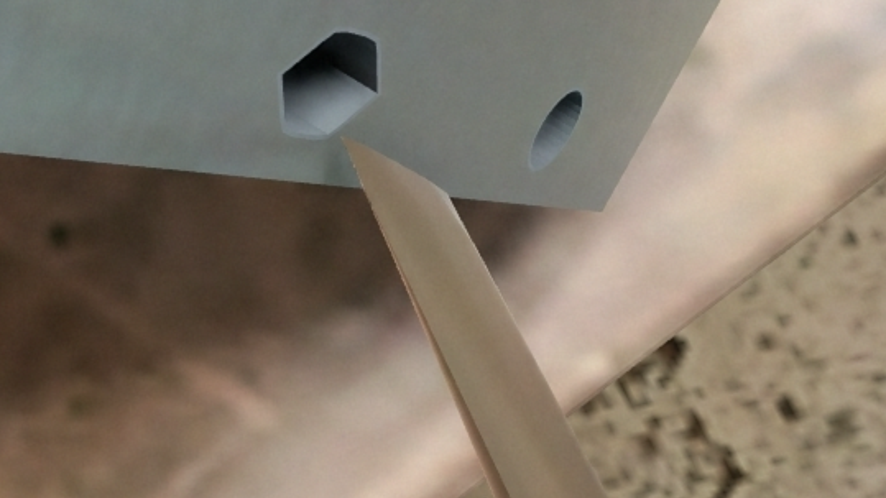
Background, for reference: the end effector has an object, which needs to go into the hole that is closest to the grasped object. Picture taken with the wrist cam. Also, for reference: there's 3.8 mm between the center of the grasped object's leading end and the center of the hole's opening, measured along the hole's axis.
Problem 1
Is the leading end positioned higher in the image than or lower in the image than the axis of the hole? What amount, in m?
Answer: Lower, 0.003 m

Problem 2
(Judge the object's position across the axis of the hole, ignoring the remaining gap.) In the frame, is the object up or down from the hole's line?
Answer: It's down from the line in the frame.

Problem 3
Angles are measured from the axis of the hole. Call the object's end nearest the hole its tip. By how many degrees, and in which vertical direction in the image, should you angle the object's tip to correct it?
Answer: 24.0° down

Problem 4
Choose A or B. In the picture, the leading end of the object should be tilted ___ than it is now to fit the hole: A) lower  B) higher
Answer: A

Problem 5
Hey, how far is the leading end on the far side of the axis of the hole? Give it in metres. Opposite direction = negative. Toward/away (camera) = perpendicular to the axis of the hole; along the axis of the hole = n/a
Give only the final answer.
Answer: 0.010

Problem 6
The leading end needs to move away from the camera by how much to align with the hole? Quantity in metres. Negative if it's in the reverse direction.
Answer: -0.010

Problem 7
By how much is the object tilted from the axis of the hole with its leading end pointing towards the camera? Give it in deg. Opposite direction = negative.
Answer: -22.7

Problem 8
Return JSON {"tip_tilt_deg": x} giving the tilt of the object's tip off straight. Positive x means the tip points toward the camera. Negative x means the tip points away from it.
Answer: {"tip_tilt_deg": -22.7}
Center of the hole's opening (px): (331, 84)
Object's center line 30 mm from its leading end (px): (533, 459)
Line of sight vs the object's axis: 49.2°
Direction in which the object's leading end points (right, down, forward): [-0.31, -0.74, 0.60]
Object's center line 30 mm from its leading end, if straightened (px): (712, 364)
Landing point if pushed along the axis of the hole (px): (358, 142)
